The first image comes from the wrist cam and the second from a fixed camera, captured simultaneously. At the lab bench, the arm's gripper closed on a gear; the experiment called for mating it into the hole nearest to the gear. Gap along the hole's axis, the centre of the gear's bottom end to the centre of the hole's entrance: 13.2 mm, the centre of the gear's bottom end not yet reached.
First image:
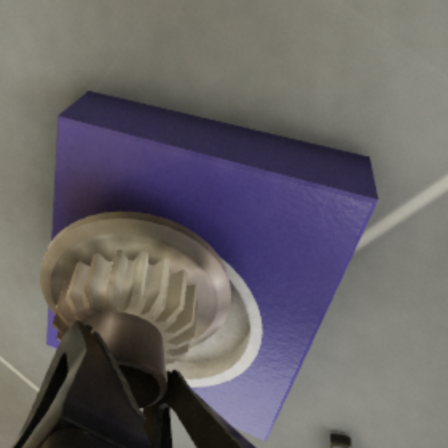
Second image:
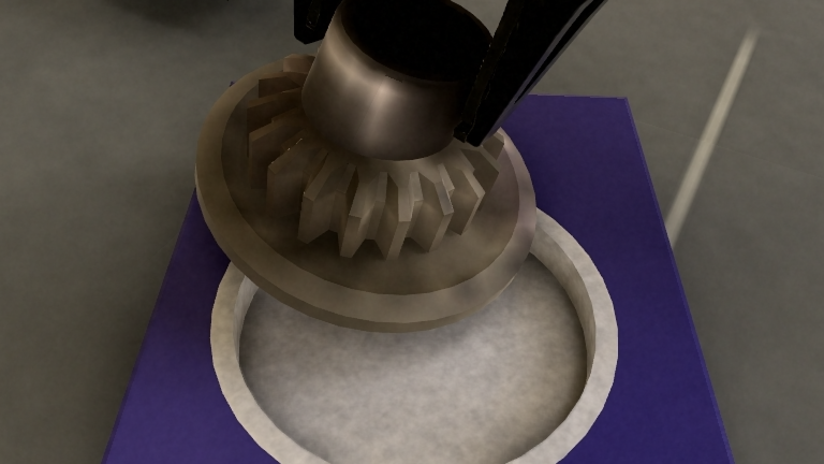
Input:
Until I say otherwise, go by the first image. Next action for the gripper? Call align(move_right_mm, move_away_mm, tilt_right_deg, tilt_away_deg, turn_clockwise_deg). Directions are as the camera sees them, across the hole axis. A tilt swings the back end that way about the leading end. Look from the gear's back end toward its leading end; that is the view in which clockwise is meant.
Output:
align(15.5, 22.7, -14, -3, 0)
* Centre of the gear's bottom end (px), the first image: (132, 283)
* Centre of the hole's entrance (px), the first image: (159, 312)
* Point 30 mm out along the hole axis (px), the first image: (139, 363)
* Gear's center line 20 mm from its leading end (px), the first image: (127, 323)
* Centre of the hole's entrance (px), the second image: (415, 306)
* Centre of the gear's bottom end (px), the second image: (368, 186)
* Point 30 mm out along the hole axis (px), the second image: (420, 208)
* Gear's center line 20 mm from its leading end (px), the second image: (389, 123)
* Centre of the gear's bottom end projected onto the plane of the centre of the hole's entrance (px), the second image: (369, 226)
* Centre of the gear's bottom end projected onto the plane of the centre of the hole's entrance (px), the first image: (142, 263)

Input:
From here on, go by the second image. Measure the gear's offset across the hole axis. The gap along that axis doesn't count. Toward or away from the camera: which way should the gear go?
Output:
Toward the camera
